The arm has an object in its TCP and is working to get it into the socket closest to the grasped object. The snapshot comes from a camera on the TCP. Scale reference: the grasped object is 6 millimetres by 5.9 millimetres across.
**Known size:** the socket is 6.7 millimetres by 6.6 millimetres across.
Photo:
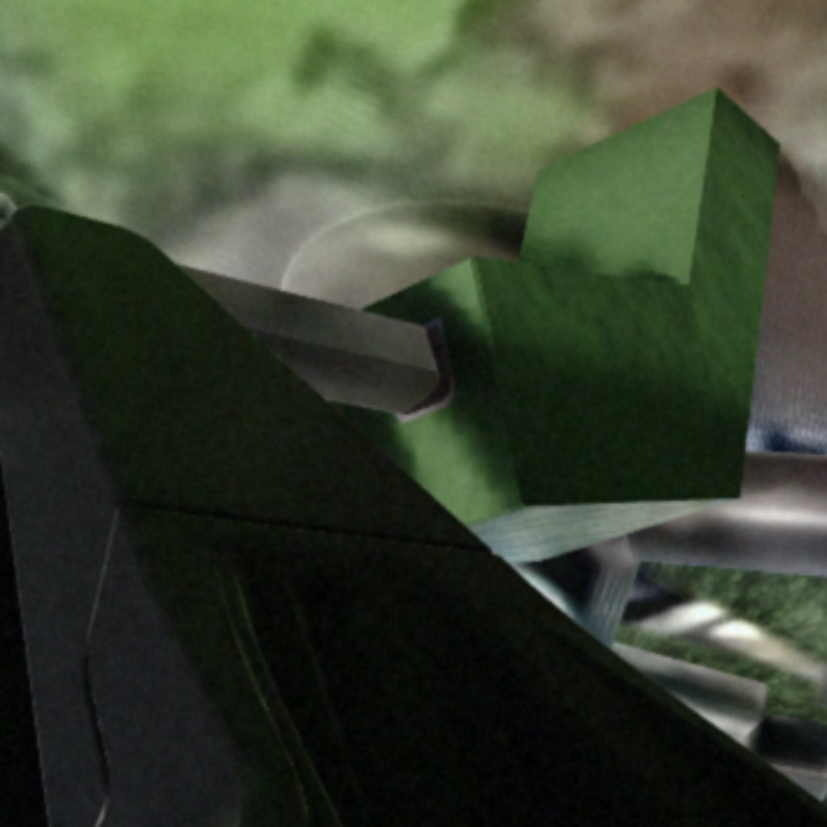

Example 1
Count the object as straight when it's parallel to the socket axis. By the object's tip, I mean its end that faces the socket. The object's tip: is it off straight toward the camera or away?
Toward, by 5°.
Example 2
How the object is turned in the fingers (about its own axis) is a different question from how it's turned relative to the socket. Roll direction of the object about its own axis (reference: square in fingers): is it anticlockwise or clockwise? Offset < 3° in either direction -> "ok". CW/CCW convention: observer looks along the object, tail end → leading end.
clockwise
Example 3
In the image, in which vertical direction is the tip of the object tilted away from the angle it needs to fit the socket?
Down
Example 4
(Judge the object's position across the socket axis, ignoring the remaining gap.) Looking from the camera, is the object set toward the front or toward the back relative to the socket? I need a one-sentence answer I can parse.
It is set toward the front.
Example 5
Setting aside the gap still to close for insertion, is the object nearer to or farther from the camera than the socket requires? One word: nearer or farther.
nearer
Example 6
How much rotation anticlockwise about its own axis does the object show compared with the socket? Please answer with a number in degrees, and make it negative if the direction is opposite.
14
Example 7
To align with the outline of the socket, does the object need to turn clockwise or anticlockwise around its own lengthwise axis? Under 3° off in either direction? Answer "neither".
clockwise
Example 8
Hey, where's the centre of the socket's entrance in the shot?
(417, 372)
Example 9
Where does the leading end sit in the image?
(417, 374)
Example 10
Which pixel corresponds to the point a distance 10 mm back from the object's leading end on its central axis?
(328, 354)
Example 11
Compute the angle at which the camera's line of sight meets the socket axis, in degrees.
43
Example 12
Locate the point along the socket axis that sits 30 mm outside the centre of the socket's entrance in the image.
(143, 357)
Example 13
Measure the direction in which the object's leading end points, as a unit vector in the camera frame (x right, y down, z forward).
[0.68, 0.16, 0.71]
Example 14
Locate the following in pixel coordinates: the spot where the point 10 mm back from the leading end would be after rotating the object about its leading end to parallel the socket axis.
(334, 370)
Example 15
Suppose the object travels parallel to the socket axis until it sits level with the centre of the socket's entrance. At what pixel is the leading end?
(432, 375)
